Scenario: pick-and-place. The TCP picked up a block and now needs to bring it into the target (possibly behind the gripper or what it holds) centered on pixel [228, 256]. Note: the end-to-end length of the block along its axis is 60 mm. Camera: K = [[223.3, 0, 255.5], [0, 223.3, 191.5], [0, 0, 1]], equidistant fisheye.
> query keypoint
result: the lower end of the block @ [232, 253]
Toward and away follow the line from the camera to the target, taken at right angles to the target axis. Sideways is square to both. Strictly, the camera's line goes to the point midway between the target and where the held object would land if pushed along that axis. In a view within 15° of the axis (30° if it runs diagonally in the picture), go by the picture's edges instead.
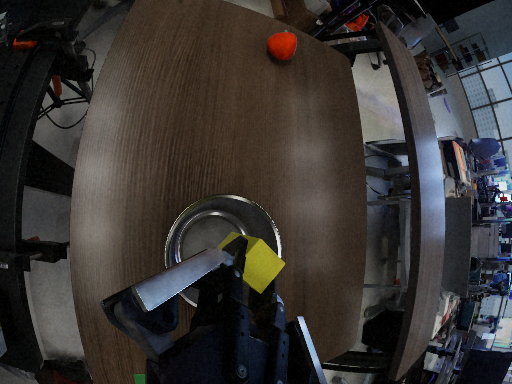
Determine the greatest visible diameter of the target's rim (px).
117 px

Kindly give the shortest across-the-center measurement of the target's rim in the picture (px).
111 px

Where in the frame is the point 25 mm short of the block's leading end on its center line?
[242, 257]

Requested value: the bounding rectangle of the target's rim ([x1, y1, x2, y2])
[167, 196, 279, 311]

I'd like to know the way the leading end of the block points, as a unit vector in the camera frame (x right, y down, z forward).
[-0.44, 0.09, 0.89]

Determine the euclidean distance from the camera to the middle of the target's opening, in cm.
21.1 cm

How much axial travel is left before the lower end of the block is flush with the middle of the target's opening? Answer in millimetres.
1.8 mm

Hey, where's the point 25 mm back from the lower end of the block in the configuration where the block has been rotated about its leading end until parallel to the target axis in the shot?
[242, 257]

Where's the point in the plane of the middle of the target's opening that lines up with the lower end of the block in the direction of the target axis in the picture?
[231, 252]

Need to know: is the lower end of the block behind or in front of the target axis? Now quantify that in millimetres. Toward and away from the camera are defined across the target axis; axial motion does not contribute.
behind, 1.0 mm
